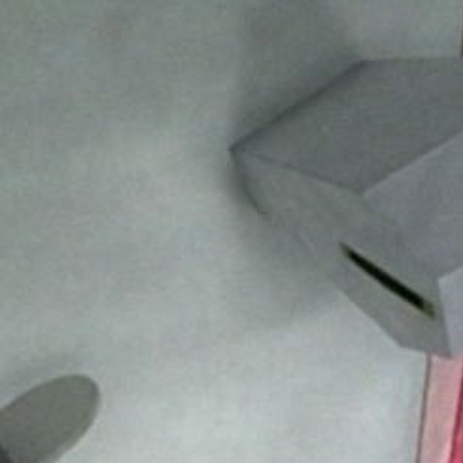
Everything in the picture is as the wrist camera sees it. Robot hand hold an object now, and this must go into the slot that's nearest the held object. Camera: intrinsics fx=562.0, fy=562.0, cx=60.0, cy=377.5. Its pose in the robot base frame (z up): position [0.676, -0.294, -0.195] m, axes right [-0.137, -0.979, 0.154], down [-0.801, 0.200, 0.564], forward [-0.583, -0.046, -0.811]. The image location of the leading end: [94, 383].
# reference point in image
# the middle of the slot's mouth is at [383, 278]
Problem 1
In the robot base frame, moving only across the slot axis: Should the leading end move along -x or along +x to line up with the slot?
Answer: -x
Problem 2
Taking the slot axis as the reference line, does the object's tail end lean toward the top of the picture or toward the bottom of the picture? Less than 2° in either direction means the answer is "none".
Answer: Down
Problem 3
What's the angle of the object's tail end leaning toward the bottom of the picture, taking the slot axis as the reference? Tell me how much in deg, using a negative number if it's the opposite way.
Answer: 7.6
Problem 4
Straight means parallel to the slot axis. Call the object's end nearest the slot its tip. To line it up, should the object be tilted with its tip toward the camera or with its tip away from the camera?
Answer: Tilt it 20.4° with its tip toward the camera.
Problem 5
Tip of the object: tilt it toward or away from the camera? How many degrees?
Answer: Toward, 20.4°
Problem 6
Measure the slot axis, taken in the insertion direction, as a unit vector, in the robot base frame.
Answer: [0.40, -0.92, 0.00]
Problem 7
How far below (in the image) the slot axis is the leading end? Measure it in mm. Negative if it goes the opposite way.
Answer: -6.4
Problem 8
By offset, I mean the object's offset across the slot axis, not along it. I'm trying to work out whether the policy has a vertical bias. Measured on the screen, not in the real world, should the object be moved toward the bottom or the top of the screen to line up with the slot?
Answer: Bottom
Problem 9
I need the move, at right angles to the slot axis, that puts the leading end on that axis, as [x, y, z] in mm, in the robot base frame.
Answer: [-7.6, -3.3, 0.1]
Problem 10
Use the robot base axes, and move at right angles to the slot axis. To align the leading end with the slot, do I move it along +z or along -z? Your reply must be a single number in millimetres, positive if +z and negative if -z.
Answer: 0.1
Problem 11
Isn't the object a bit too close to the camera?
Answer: Yes
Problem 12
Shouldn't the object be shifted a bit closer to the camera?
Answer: No
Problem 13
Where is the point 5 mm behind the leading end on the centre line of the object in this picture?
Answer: [61, 407]
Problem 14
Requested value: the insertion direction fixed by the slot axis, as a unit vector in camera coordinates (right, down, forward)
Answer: [0.84, -0.51, -0.19]
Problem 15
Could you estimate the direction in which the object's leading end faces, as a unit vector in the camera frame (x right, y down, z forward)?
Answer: [0.79, -0.59, 0.17]
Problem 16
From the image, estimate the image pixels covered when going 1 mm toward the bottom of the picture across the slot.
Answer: 8.6
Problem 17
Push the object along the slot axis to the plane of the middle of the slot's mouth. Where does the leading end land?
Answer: [367, 221]
